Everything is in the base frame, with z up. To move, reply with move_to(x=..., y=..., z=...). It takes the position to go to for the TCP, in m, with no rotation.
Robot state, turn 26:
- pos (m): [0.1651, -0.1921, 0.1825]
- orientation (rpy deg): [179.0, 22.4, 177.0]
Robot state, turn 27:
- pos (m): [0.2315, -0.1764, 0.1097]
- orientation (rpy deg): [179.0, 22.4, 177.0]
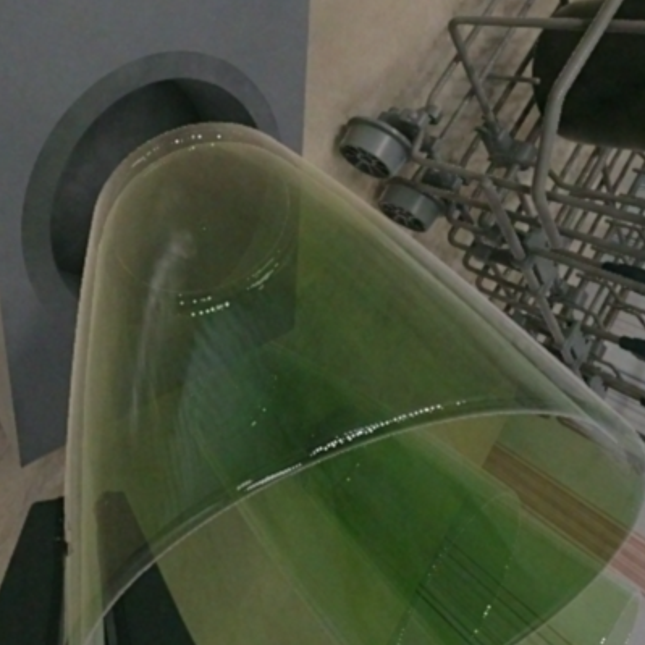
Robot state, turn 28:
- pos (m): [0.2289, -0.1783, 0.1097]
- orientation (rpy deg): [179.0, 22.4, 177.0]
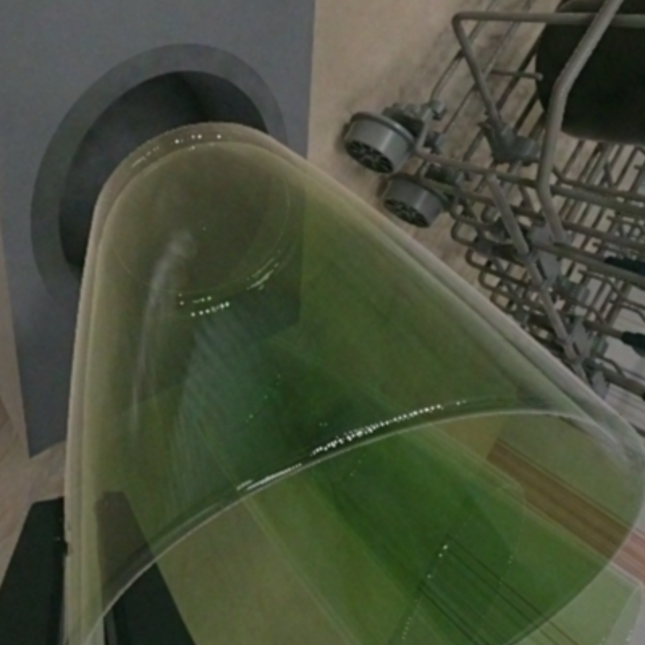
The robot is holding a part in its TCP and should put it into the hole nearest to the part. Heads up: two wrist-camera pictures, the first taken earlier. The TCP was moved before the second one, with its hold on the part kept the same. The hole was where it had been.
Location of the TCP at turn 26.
[0.1651, -0.1921, 0.1825]
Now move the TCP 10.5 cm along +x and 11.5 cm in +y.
move_to(x=0.3339, y=-0.0633, z=0.1097)
